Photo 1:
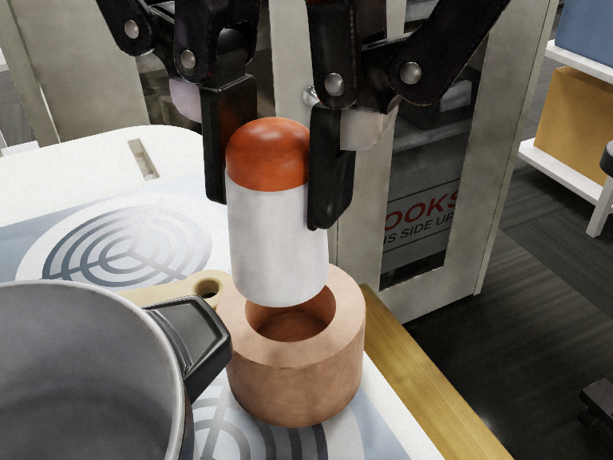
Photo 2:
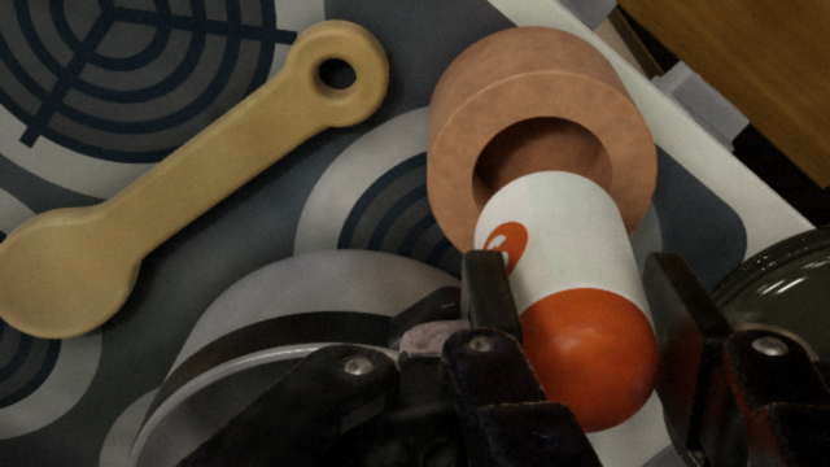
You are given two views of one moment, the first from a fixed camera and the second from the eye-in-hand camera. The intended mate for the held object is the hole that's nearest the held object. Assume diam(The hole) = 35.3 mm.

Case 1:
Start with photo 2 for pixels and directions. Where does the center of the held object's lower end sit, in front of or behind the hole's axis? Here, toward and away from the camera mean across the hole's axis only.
behind
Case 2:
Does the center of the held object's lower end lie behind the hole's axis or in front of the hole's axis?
behind
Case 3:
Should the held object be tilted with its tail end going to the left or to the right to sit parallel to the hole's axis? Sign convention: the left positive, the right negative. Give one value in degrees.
1
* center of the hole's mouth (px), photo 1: (290, 305)
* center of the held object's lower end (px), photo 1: (280, 275)
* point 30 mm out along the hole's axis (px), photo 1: (285, 246)
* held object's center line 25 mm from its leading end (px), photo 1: (277, 219)
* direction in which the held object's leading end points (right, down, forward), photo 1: [0.02, 0.78, 0.62]
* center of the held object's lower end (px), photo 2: (546, 234)
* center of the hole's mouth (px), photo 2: (541, 181)
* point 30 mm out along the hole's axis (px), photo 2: (557, 241)
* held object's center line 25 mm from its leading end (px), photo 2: (562, 292)
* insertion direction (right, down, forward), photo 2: [0.02, -0.49, 0.87]
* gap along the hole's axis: 19.7 mm
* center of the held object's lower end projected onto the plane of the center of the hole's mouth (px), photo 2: (537, 195)
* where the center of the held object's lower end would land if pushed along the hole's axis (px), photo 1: (284, 312)
